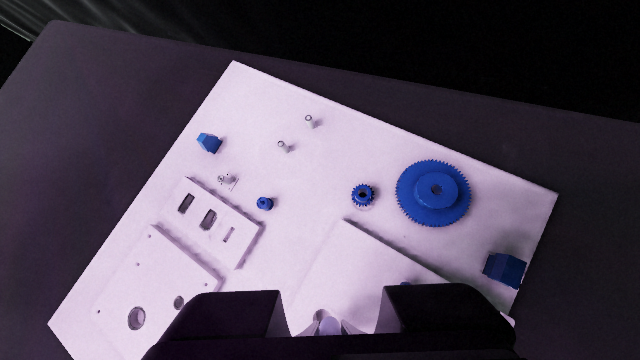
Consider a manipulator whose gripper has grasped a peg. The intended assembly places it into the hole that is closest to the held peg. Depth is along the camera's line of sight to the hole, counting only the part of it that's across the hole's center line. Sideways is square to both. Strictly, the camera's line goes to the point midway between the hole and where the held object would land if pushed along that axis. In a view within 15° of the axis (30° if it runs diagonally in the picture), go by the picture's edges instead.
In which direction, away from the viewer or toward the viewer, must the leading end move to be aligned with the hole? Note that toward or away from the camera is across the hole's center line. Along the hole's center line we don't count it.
away
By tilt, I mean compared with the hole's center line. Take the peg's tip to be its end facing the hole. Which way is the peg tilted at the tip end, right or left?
Left
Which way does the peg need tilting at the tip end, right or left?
Right
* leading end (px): x=329, y=328
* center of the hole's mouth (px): x=322, y=320
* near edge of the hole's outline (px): x=326, y=310
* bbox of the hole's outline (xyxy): [312, 309, 332, 331]
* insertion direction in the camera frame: [0.18, 0.24, 0.95]
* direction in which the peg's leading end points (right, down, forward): [0.03, 0.38, 0.92]
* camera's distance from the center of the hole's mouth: 21.3 cm
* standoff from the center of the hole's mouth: 24.2 mm
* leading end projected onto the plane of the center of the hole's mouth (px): x=333, y=316
